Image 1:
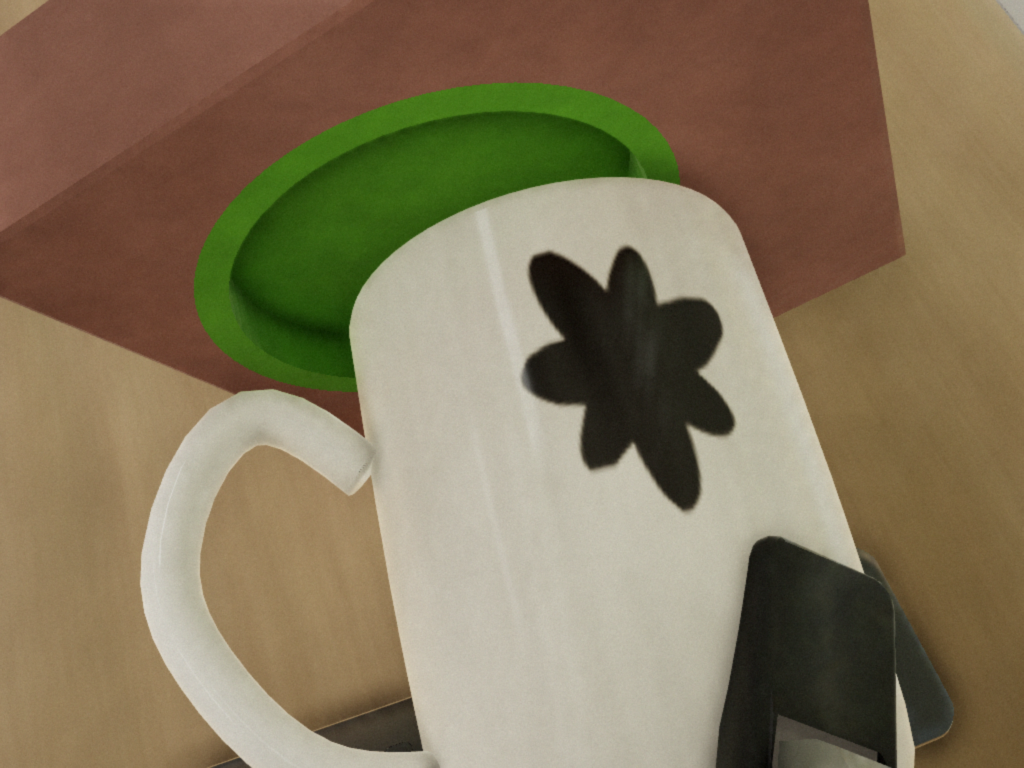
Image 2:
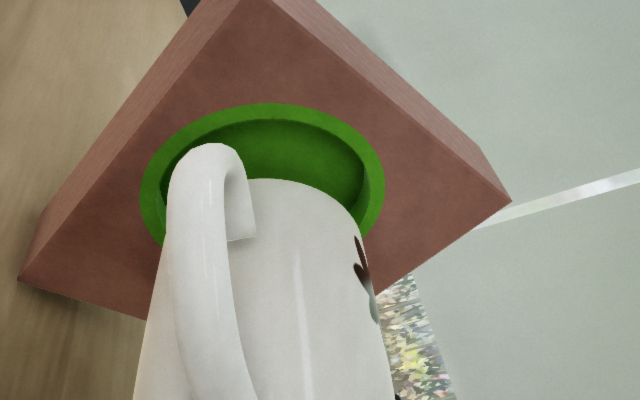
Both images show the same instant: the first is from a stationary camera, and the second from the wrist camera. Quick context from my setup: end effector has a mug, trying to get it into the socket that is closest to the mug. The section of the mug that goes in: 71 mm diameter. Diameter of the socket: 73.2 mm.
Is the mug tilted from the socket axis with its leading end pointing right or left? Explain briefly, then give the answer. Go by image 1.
Leading end at (546, 299)
50 mm back along its center line: (617, 568)
If it were straight, that would be at (642, 560)
The difference has a component of 26.8 px left
At about 6.35 px/mm, that's 26.8 / 6.35 = 4.2 mm
Its back end leans asin(4.2 / 50) = 5° that way, so its leading end points right
Answer: Right

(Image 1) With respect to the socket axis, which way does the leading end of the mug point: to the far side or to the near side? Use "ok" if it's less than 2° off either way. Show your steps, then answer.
If it were straight, the mug would be seen about 61° from end-on
It's seen about 61° from end-on
Its back end leans 61 - 61 = 0°
Answer: ok

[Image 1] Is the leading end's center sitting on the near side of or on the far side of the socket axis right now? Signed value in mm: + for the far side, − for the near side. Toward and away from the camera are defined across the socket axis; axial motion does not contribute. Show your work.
Image 1: leading end at (546, 299), socket at (448, 267)
Image 2: leading end at (265, 253), socket at (267, 206)
Let g be the gap along the axis, d the offset away from image 1's camera, and s the offset to the right in image 1
s ≈ 14.4 mm
In image 1 it looks 10.6 mm out along the axis: 0.84 g + 0.54 d - 0.03 s = 10.6
In image 2 it looks -2.5 mm across the axis (right is positive): -0.86 d + 0.51 s = -2.5
Solving: g = 5.8 mm, d = 11.4 mm
Answer: +11.4

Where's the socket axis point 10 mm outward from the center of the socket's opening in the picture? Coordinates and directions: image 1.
(464, 316)

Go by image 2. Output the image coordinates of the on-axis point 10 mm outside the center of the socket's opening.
(269, 227)

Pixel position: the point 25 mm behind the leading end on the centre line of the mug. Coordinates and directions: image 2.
(265, 309)

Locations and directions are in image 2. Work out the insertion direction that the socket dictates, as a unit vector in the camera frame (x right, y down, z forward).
[-0.15, -0.69, 0.71]

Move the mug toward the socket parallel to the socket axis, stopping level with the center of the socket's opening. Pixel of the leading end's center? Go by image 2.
(263, 241)

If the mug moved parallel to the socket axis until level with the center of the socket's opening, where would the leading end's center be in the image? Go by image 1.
(536, 273)

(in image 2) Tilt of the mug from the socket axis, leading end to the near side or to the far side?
Far side

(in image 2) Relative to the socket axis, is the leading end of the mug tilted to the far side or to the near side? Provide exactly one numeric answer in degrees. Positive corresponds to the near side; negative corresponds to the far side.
-4

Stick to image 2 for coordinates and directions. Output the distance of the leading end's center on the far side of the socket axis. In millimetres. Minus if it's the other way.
+18.1
